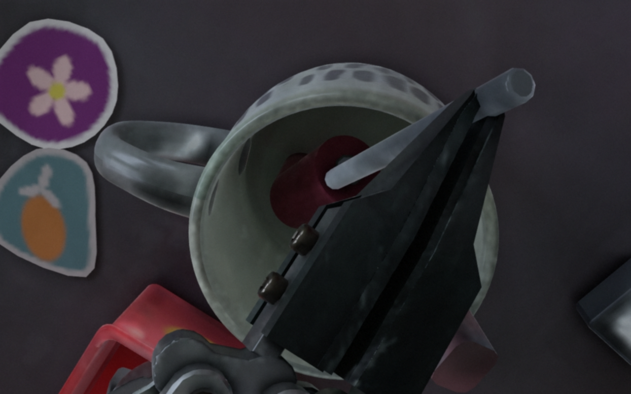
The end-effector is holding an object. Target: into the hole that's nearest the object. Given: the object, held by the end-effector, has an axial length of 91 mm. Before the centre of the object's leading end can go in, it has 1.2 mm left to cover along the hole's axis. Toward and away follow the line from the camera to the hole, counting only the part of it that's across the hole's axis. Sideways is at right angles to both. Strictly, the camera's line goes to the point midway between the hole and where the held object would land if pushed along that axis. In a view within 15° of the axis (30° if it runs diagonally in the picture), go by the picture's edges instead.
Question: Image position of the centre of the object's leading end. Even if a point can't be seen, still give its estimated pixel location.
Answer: (333, 179)
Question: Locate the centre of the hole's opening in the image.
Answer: (349, 169)
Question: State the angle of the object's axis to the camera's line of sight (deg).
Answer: 24.2°
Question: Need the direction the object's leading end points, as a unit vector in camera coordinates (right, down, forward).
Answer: [-0.34, 0.16, 0.93]
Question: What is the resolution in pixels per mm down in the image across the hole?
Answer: 3.1
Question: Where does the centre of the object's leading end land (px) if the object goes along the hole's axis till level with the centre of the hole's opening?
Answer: (332, 180)
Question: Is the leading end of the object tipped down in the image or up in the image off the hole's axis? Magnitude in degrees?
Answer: up, 1.2°
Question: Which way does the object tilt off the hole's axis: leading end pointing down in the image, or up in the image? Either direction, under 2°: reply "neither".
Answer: neither
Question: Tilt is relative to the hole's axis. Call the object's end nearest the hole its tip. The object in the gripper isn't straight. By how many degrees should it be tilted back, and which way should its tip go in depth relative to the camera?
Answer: 5.3°, tip toward the camera
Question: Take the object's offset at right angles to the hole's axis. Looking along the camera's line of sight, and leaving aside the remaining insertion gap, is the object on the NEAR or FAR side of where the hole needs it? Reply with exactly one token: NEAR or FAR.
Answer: NEAR
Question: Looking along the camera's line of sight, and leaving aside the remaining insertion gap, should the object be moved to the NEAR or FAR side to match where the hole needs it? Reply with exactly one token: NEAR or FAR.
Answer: FAR
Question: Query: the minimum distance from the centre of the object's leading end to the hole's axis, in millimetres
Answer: 8 mm
